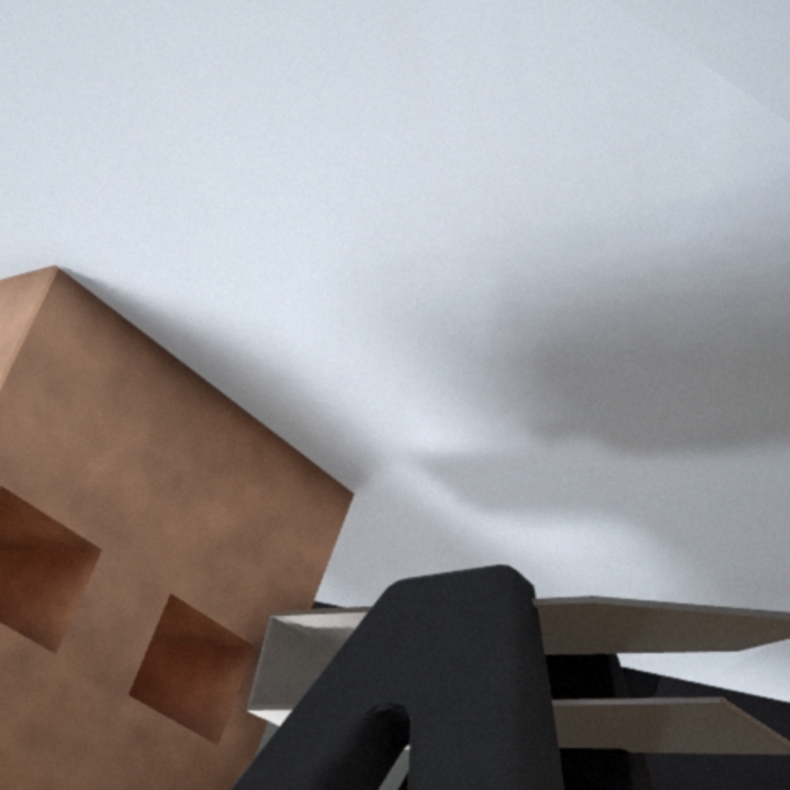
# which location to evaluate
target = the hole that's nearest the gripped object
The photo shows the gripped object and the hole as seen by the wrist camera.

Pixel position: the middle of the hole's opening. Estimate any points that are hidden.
(194,670)

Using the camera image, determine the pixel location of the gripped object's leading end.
(299,680)

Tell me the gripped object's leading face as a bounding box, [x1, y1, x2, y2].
[244, 611, 349, 748]

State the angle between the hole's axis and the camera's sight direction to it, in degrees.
38

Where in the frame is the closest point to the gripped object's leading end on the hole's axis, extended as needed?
(259,676)

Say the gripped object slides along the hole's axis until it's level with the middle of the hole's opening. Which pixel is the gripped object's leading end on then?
(233,674)

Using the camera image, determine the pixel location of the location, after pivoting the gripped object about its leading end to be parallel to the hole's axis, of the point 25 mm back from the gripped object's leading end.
(488,698)

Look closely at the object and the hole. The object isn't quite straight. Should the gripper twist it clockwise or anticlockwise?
clockwise

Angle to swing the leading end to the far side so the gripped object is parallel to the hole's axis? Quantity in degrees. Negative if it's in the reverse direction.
1

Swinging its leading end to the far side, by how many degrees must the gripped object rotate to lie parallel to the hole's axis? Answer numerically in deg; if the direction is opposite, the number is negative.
1

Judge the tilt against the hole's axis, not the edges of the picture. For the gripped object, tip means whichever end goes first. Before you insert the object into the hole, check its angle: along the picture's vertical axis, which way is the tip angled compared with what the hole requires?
Down

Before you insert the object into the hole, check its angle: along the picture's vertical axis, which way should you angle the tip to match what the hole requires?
Up

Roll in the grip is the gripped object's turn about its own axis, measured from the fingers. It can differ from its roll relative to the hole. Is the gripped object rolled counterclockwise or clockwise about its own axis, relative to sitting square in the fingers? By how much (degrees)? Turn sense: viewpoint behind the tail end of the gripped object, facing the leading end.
7 deg counterclockwise

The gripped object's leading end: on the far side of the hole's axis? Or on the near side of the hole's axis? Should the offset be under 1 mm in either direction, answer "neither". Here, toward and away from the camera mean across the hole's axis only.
far side

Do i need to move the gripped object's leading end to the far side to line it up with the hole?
no

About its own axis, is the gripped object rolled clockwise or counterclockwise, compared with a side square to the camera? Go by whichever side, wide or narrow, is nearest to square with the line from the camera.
clockwise

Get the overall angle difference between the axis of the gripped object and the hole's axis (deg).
4
